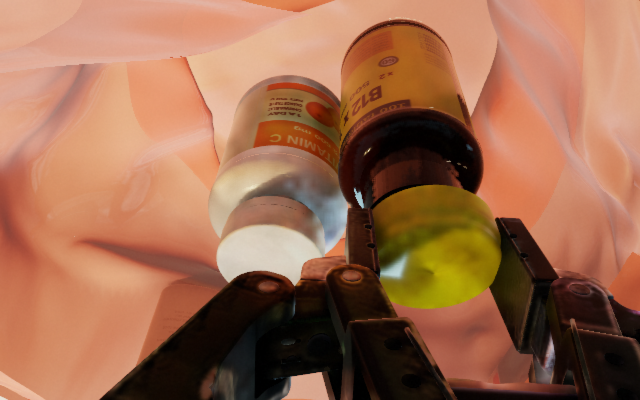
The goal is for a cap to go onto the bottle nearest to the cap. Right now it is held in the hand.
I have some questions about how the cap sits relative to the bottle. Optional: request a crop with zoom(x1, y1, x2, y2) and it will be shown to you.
zoom(310, 120, 520, 330)
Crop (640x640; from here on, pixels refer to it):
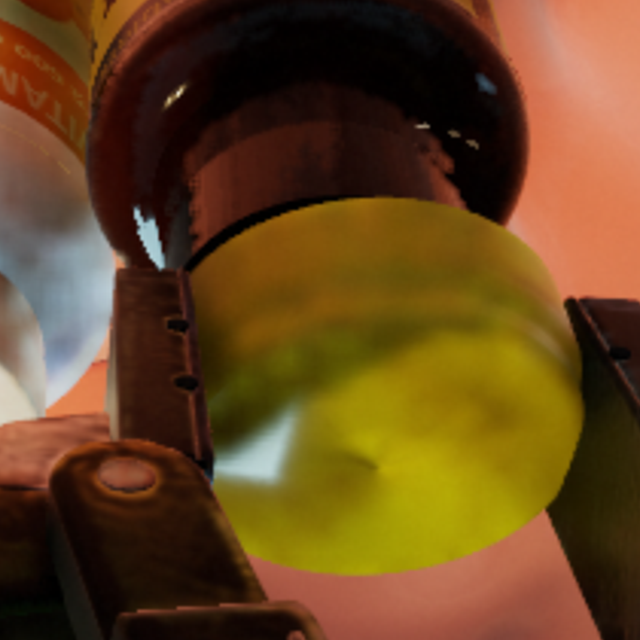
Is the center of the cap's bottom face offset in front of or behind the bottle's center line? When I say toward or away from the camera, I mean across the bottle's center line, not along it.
Behind
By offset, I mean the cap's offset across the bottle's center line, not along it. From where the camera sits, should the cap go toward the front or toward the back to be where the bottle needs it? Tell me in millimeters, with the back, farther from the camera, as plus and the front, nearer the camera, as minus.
-0.7 mm
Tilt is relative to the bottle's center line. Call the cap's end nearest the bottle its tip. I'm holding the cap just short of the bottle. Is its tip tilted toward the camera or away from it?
Toward the camera.
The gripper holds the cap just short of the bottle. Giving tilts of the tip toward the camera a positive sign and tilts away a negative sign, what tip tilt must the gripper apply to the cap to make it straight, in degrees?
-4°
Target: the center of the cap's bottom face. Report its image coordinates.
[358, 345]
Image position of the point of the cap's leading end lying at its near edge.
[339, 200]
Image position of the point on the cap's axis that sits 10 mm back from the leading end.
[370, 422]
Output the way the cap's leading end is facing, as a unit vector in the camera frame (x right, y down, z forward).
[0.03, -0.69, 0.72]
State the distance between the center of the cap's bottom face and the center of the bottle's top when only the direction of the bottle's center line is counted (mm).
3.2
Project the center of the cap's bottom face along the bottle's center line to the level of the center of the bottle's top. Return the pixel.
[355, 324]
